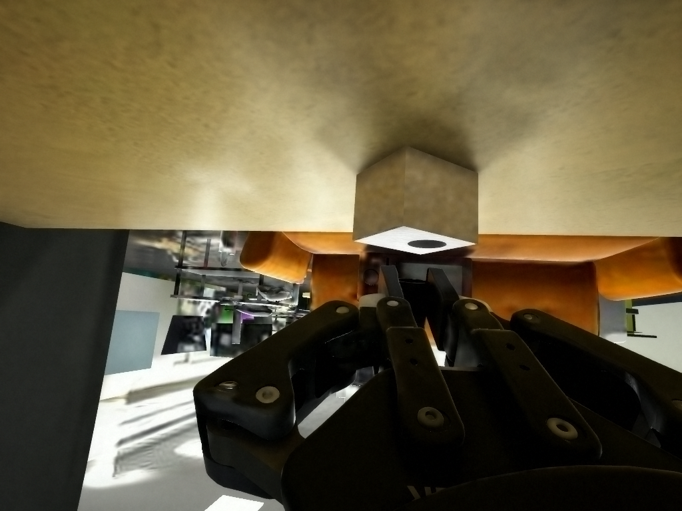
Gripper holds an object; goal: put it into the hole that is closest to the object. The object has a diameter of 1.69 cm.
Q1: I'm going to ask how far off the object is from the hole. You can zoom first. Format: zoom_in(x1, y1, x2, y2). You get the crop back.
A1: zoom_in(360, 200, 480, 320)
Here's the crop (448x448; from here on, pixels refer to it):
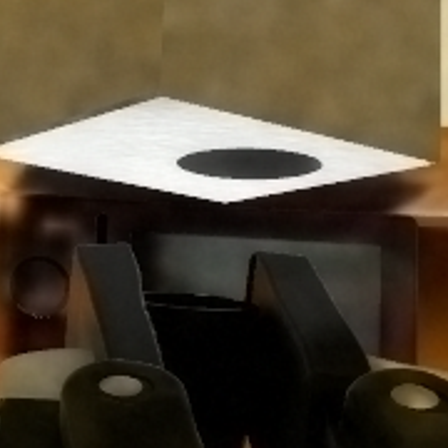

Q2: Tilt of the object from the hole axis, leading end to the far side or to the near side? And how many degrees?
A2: Near side, 14 degrees

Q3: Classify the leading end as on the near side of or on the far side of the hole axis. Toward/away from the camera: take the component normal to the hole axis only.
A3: Near side

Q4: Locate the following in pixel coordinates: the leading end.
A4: (190,300)

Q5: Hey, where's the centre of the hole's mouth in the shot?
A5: (248,164)

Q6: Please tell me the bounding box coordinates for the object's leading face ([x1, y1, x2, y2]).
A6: [122, 291, 259, 310]

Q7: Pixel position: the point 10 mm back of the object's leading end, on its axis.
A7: (185,379)

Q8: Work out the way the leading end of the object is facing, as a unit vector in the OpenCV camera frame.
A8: [0.05, -1.00, -0.06]

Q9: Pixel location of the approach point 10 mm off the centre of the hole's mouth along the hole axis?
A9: (246,237)

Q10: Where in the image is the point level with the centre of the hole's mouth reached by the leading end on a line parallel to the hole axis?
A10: (195,141)

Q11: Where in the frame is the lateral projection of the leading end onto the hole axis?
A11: (244,314)

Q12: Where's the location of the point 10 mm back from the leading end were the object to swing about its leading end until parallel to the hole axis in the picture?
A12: (187,380)

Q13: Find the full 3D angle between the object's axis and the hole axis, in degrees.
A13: 14 degrees
